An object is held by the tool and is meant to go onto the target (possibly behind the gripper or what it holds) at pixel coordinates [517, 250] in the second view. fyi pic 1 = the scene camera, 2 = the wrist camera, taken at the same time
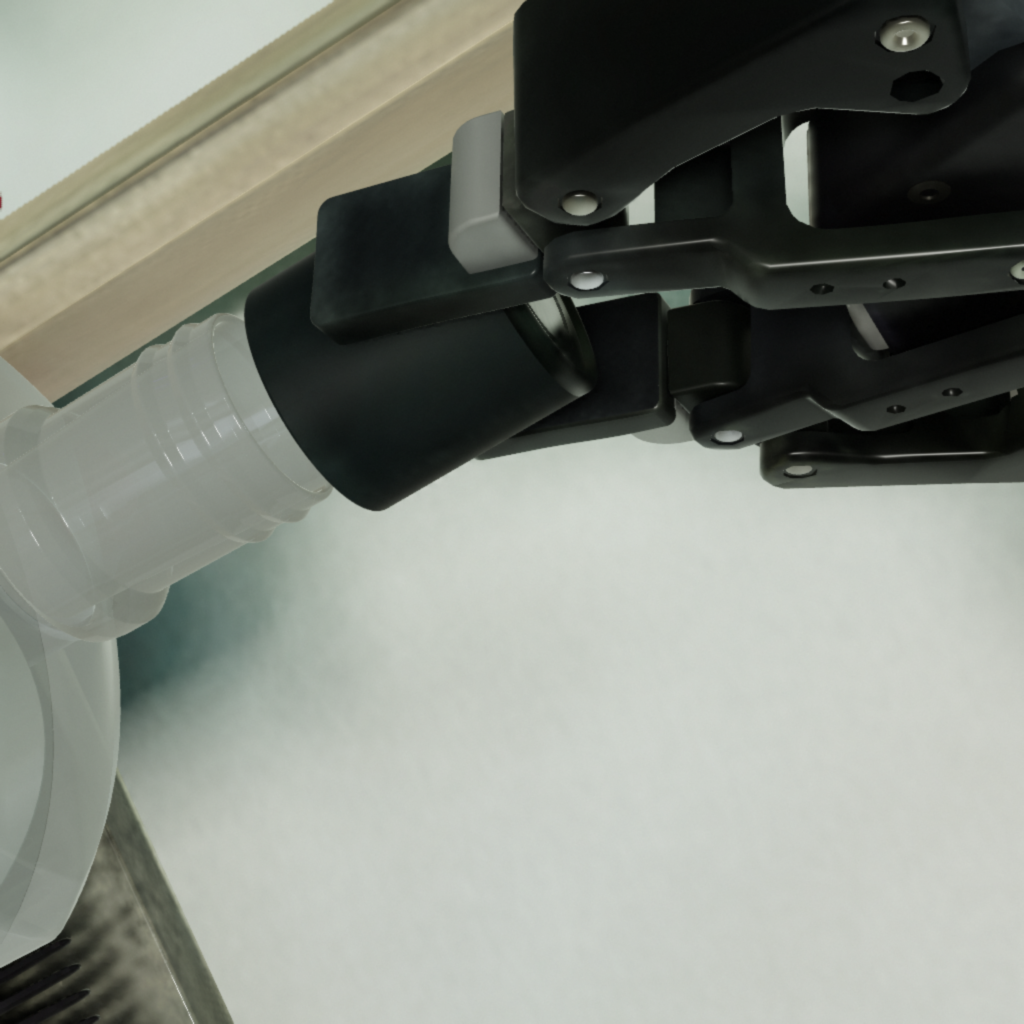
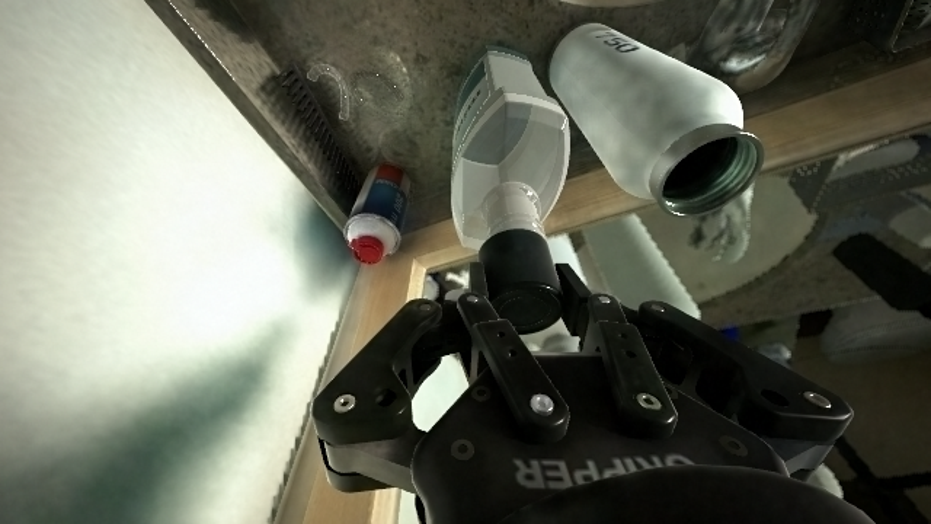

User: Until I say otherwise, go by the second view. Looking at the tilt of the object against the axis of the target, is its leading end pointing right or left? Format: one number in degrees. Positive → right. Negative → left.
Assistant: -0.4
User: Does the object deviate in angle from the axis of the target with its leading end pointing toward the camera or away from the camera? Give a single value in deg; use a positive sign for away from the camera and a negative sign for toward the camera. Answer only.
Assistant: 0.3
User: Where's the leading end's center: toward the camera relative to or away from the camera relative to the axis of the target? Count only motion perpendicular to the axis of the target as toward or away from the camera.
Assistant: toward
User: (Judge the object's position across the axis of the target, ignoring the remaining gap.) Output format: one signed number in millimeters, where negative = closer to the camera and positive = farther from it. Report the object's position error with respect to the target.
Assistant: -2.1
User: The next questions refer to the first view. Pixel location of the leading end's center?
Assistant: (320, 400)
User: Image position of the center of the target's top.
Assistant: (275, 404)
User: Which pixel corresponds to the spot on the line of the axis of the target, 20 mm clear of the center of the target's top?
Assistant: (378, 343)
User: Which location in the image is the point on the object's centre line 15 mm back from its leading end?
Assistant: (397, 354)
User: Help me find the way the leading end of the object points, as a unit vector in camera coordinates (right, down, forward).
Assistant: [-0.85, 0.46, 0.26]
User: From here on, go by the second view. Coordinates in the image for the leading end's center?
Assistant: (513, 256)
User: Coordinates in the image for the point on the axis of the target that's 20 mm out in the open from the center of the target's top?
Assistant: (521, 275)
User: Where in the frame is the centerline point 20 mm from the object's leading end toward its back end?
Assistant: (517, 281)
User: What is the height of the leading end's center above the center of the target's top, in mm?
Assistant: 6.3
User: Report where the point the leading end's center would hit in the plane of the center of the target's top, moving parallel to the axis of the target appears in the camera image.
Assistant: (511, 249)
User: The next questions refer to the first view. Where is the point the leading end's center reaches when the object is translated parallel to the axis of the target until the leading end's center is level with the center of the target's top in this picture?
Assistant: (288, 418)
